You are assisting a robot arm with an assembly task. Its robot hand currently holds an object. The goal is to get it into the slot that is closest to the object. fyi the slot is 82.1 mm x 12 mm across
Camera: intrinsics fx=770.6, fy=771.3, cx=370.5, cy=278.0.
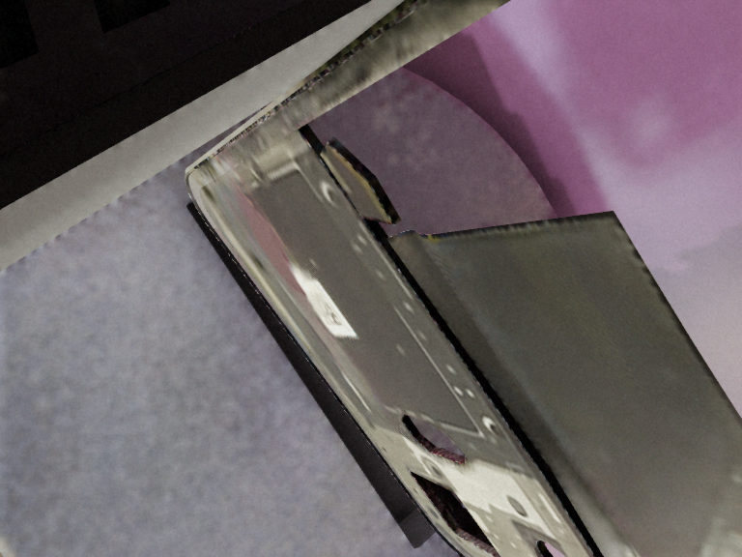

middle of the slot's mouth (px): (329, 367)
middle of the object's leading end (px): (336, 368)
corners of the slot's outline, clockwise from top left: (184, 203), (238, 171), (457, 511), (415, 550)
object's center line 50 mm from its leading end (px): (526, 410)
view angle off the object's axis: 23°
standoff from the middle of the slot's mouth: 27 mm
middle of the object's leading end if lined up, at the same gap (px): (388, 375)
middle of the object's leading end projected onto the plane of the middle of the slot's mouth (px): (285, 361)
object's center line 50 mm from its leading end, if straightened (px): (519, 393)

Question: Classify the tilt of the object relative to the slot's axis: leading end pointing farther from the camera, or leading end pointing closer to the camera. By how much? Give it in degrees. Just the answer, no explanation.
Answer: closer, 1°

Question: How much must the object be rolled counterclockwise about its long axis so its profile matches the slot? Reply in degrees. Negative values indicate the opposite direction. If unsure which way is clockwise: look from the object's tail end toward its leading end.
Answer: -4

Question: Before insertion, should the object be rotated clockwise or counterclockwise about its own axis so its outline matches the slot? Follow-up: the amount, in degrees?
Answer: clockwise, 4°

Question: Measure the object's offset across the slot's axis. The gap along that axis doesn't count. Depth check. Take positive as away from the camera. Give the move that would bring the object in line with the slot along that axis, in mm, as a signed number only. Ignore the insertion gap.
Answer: +9

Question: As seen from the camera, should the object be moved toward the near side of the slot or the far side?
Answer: far

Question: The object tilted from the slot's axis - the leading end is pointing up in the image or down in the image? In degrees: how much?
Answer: up, 2°

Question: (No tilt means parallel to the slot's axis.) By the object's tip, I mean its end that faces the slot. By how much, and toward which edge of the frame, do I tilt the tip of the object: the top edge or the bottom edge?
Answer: 2° toward the bottom edge
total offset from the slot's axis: 9 mm
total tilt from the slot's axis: 2°
